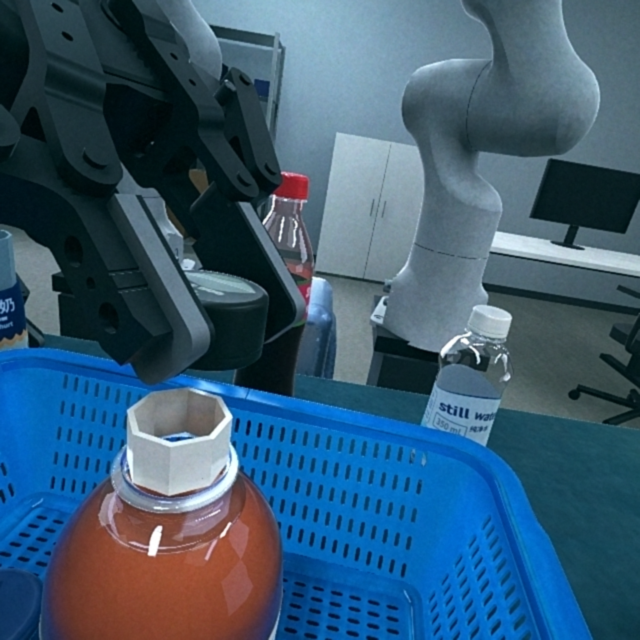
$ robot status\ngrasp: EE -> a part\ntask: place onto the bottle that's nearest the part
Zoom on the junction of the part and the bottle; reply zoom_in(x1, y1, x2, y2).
zoom_in(70, 240, 370, 540)
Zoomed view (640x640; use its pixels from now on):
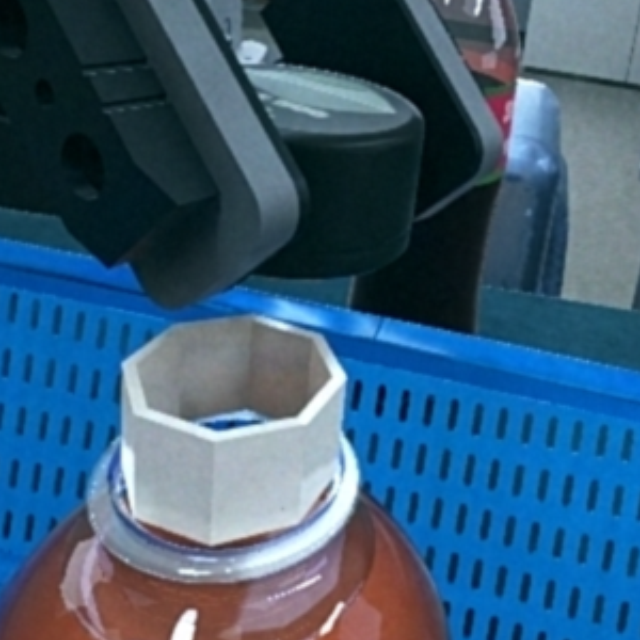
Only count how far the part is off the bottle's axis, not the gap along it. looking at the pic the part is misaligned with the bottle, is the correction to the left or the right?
to the left
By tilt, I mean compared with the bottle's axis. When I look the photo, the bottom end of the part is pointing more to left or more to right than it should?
left
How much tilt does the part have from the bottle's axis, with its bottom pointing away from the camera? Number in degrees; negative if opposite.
-2
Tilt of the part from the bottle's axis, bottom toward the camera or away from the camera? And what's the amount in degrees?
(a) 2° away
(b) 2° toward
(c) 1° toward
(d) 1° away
b
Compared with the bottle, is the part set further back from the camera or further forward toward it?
Further back
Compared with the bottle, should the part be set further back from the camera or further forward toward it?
Further forward
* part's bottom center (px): (286, 225)
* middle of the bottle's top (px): (237, 370)
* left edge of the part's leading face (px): (155, 213)
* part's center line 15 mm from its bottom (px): (301, 111)
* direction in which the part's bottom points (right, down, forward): [-0.20, 0.93, 0.31]
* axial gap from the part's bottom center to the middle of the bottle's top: 12.9 mm
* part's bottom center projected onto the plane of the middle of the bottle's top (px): (280, 314)
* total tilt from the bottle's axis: 4°
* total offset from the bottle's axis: 13.5 mm
